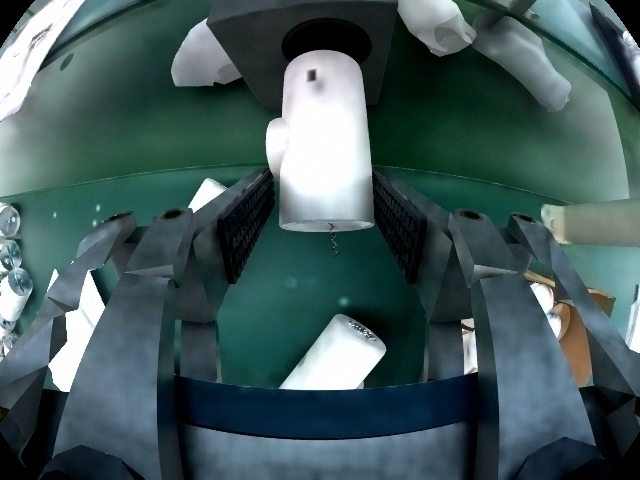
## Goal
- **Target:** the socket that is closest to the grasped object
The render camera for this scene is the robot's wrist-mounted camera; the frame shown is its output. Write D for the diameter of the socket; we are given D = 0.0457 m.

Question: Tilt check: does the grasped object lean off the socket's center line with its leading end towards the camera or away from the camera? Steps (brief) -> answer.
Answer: Leading end at [323, 73]
50 mm back along its center line: [325, 146]
If it were straight, that would be at [324, 149]
The difference has a component of 2.8 px towards the camera
At about 0.65 px/mm, that's 2.8 / 0.65 = 4.3 mm
Its back end leans asin(4.3 / 50) = 5° that way, so its leading end points away from the camera
Answer: Away
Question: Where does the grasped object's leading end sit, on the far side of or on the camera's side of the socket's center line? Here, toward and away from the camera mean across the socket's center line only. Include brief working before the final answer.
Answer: Leading end at [323, 73], socket at [326, 48]
Gap along the axis ≈ 14.8 mm
Pushed straight in, it lands at [322, 55]
Its miss has a component of 6.8 px away from the camera
Scale that way ≈ 1.01 px/mm
Offset = 6.8 / 1.01 = 6.7 mm
Answer: Far side
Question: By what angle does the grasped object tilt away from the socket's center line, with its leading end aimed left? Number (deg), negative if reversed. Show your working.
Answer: Leading end at [323, 73]
50 mm back along its center line: [325, 146]
If it were straight, that would be at [324, 149]
The difference has a component of 1.2 px right
At about 1.93 px/mm, that's 1.2 / 1.93 = 0.6 mm
Its back end leans asin(0.6 / 50) = 1° that way, so its leading end points left
Answer: +1
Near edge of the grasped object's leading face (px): [322, 47]
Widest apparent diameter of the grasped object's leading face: 74 px
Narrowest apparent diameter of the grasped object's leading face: 46 px
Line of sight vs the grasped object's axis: 48 deg
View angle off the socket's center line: 48 deg
